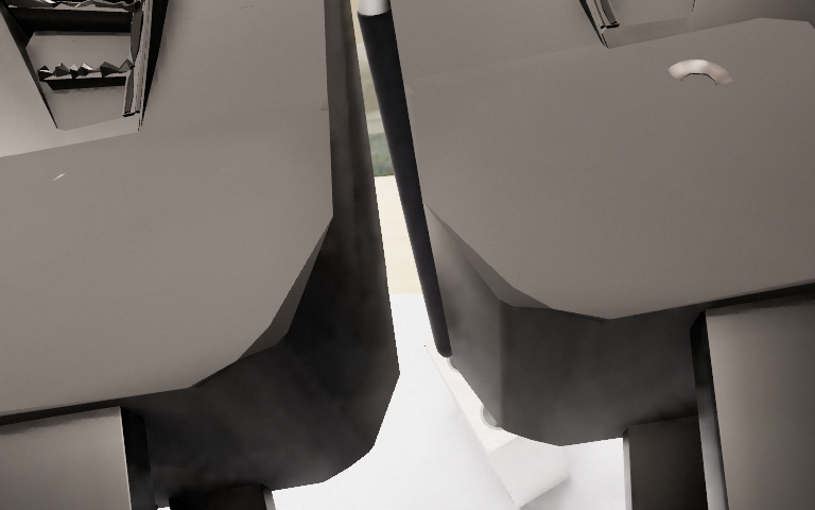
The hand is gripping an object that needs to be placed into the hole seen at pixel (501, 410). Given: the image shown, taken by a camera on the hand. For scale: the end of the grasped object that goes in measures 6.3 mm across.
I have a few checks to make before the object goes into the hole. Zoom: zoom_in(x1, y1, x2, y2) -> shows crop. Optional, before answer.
zoom_in(390, 310, 560, 480)
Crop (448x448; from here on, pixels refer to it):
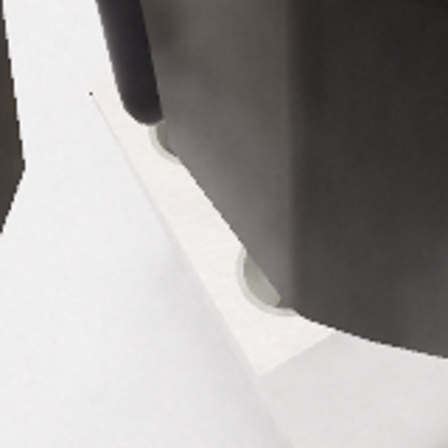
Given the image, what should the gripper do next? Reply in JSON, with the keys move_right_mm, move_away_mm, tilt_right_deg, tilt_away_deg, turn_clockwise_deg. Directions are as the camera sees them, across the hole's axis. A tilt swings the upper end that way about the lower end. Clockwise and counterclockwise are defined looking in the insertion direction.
{"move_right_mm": 6.6, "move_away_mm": -14.8, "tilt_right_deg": -9, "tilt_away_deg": 3, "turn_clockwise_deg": 0}
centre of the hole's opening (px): (291, 264)
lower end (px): (152, 115)
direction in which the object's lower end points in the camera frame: [0.16, 0.69, 0.70]
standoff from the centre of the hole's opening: 1.36 cm
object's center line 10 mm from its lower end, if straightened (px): (124, 60)
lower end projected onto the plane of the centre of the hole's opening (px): (186, 183)
